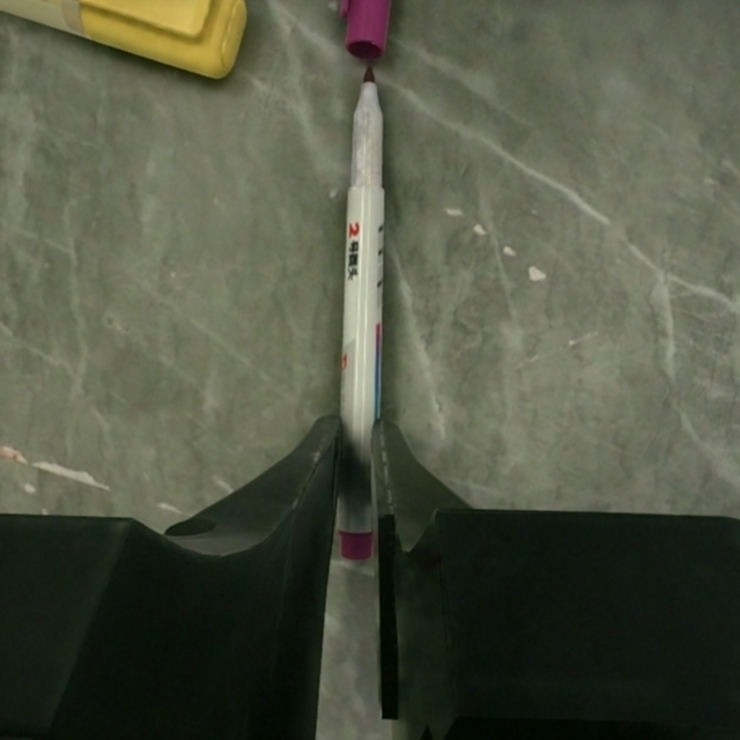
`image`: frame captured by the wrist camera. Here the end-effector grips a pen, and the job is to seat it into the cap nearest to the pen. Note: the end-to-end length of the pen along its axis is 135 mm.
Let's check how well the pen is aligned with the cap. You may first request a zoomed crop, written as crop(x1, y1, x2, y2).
crop(250, 0, 440, 190)
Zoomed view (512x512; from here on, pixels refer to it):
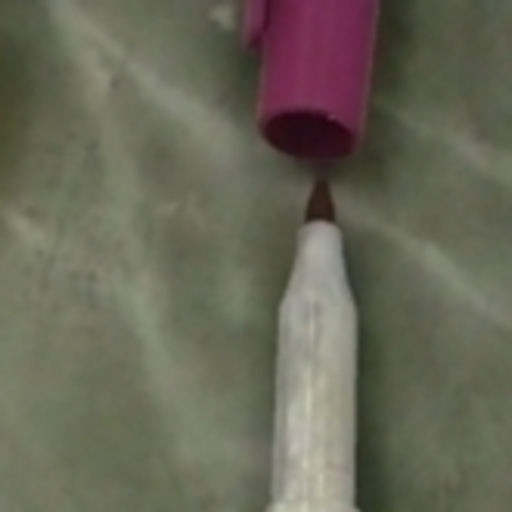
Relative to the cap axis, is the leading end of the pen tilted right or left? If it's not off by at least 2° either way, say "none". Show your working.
Leading end at [321, 180]
30 mm back along its center line: [313, 466]
If it were straight, that would be at [289, 475]
The difference has a component of 22.5 px right
At about 9.57 px/mm, that's 22.5 / 9.57 = 2.4 mm
Its rear end leans asin(2.4 / 30) = 5° that way, so its leading end points left
So: left
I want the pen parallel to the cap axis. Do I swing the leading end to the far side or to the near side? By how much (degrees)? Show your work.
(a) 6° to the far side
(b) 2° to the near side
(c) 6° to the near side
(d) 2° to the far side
If it were straight, the pen would be seen about 65° from end-on
It's seen about 59° from end-on
Its rear end leans 65 - 59 = 6° to the near side, so its leading end points to the far side
So: c
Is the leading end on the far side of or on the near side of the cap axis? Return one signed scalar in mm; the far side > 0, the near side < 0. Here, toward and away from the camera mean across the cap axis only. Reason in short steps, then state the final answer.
Leading end at [321, 180], cap at [309, 135]
Gap along the axis ≈ 3.4 mm
Pushed straight in, it lands at [325, 146]
Its miss has a component of 7.7 px to the far side
Scale that way ≈ 4.88 px/mm
Offset = 7.7 / 4.88 = 1.6 mm
So: +1.6
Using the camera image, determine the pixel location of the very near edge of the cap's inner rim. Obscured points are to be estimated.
[311, 112]
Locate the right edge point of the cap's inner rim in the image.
[354, 142]
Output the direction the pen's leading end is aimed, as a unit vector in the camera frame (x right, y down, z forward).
[0.03, -1.00, 0.03]
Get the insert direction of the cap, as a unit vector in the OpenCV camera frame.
[0.11, -0.99, -0.08]
